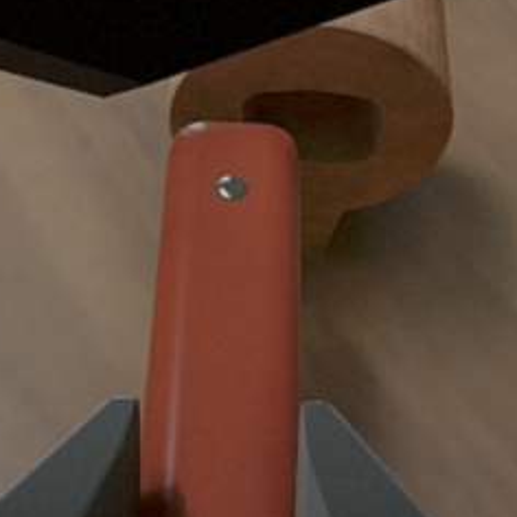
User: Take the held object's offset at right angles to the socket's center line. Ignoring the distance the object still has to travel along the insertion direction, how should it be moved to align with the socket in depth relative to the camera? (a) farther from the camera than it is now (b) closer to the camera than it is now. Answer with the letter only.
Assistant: a
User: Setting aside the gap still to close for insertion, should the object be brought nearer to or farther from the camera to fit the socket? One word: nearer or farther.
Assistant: farther
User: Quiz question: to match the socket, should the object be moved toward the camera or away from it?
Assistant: Away from it
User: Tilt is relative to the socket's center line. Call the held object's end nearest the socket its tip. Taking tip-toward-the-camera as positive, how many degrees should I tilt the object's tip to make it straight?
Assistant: 3 degrees
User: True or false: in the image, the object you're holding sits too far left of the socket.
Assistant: True
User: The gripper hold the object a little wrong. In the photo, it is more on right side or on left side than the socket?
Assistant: Left side
